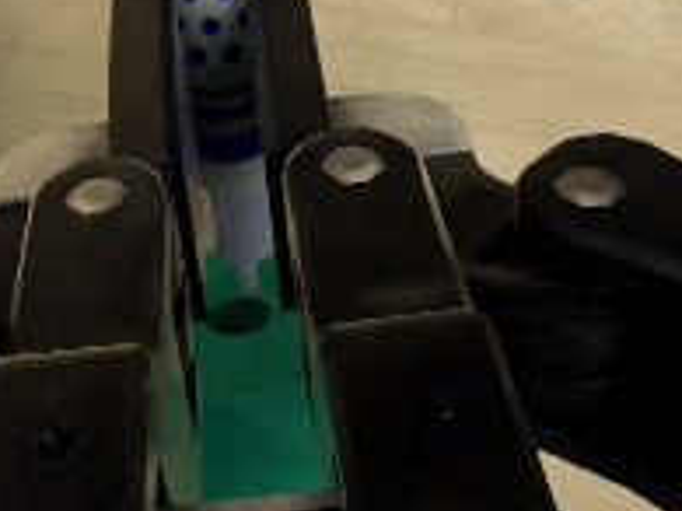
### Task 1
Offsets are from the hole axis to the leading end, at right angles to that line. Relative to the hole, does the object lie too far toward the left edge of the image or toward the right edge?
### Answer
It lies too far toward the right edge.

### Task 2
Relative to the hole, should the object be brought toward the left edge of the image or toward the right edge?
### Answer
It should be brought toward the left edge.

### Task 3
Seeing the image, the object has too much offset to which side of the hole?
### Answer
The right

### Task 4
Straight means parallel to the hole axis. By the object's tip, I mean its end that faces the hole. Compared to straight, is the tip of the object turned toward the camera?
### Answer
No
